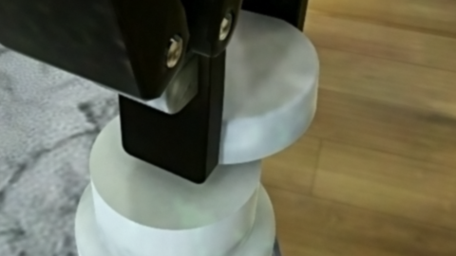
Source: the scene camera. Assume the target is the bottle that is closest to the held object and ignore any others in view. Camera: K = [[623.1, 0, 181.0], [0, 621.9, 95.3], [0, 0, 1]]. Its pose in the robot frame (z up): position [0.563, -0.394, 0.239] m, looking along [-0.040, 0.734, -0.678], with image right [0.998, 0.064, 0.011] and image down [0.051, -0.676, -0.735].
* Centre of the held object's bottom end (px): (222, 98)
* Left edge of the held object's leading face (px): (130, 99)
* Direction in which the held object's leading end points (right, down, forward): [0.06, 0.76, 0.64]
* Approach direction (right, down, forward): [-0.01, 0.73, 0.68]
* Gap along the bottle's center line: 2.6 mm
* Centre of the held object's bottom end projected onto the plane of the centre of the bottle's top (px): (221, 105)
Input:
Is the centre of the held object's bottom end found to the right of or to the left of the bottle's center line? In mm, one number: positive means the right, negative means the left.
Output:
10.7
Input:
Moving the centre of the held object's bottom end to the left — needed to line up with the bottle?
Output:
Yes
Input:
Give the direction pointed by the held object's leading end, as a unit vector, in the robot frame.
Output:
[0.07, -0.04, -1.00]
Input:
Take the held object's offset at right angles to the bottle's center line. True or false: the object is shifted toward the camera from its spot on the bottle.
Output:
False
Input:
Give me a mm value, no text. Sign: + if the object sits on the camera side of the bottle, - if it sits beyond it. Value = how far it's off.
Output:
-18.4
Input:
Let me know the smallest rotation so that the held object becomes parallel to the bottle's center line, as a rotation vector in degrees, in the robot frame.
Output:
[2, 4, 0]
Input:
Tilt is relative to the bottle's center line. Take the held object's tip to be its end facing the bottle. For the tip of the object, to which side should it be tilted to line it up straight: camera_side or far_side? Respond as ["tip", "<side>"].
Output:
["tip", "far_side"]
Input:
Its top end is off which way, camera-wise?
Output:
Away from the camera.
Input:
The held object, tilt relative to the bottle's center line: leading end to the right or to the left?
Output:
Right
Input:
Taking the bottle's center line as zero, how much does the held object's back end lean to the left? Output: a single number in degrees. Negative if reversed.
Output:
4
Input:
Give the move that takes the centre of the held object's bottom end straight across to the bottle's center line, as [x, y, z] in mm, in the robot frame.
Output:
[-10.5, -18.5, 0.0]
